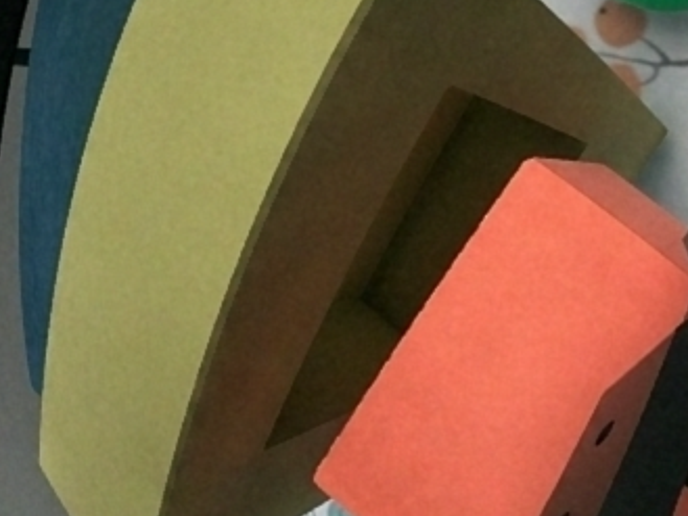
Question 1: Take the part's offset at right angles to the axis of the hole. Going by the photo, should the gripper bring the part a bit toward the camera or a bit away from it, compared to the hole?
A bit toward the camera, 4.4 mm.

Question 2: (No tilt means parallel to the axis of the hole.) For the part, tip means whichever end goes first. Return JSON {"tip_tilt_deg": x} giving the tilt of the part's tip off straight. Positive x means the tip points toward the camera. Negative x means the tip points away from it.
{"tip_tilt_deg": 8}
